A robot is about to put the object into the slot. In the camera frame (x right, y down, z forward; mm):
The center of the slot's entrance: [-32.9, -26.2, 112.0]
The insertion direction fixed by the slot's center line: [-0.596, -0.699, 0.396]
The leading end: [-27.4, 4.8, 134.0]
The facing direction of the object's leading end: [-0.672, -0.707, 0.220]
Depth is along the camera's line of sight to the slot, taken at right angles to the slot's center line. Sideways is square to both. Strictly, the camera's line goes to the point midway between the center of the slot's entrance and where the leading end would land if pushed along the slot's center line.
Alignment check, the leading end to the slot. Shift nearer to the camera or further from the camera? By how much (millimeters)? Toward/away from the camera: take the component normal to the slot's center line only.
33 mm nearer
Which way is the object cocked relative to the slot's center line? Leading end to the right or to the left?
Left
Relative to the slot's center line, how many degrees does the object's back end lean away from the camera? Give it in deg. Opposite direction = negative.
10
